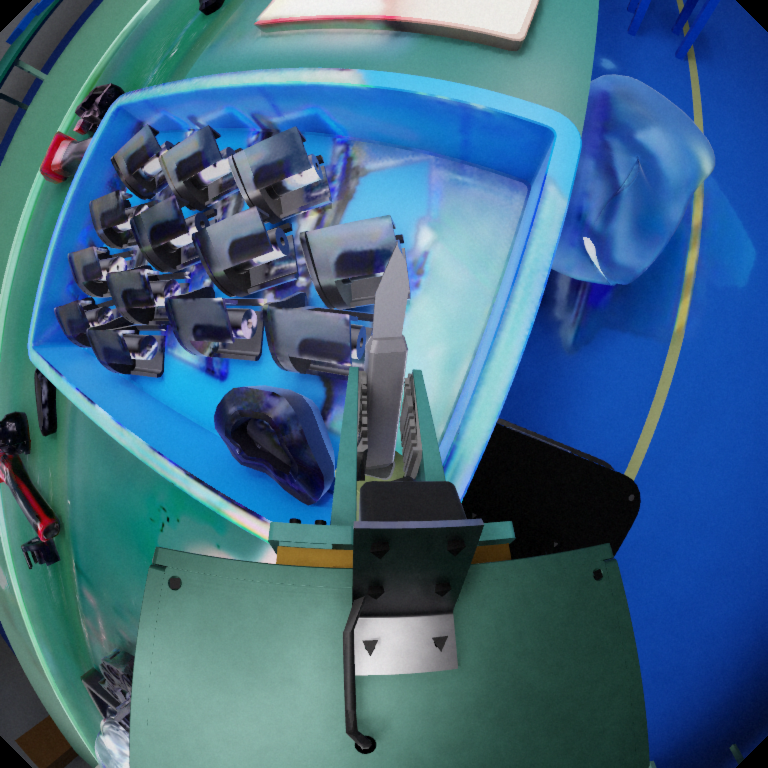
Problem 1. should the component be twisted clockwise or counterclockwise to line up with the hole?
clockwise
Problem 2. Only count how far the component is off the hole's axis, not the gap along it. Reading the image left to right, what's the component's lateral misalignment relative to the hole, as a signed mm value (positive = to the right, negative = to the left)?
+2 mm
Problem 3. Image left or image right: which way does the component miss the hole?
Image right
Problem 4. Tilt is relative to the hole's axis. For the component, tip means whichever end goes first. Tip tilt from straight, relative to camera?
3° toward the camera.
